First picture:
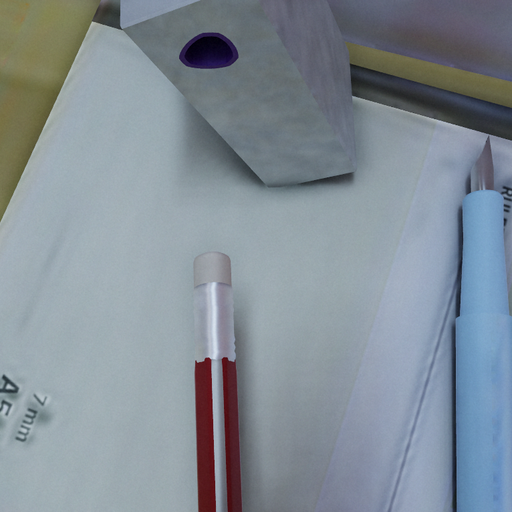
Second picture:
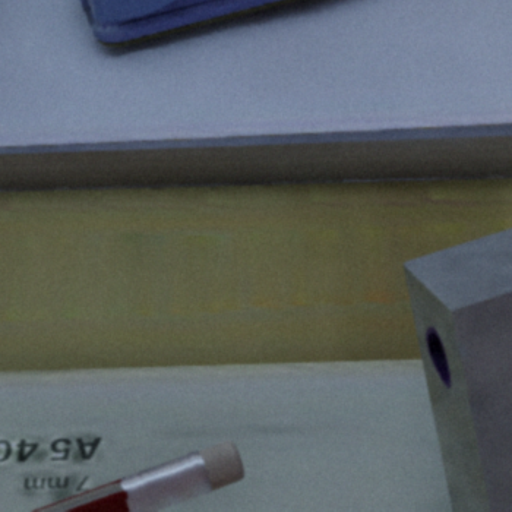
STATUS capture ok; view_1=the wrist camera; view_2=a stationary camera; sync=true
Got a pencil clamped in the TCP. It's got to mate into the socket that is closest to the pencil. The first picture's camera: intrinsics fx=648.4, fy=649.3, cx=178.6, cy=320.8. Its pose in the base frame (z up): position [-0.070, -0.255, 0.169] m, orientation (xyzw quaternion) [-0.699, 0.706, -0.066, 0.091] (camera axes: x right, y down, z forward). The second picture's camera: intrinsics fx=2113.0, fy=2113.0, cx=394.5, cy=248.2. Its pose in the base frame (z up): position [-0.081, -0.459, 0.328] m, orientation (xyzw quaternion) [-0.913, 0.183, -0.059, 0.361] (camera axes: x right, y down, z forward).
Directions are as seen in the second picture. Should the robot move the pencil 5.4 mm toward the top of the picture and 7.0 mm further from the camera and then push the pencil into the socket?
No. That move goes the wrong way. Move the pencil 5.4 mm toward the top of the picture and 7.0 mm nearer to the camera. Then push it straight in.
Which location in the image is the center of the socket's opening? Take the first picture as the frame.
[209, 52]
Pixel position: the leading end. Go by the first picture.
[211, 255]
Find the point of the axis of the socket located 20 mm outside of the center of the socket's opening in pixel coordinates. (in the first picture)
[210, 156]
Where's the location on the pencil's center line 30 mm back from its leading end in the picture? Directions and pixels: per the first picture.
[217, 425]
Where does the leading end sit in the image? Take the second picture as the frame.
[238, 457]
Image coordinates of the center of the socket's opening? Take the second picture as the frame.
[438, 355]
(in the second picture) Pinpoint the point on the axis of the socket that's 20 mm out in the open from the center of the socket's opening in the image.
[321, 393]
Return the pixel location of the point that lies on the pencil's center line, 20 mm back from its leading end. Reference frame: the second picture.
[119, 500]
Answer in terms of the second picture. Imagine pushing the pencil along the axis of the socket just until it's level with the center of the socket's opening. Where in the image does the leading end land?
[438, 390]
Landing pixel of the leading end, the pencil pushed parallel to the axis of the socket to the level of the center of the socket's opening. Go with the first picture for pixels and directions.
[208, 81]
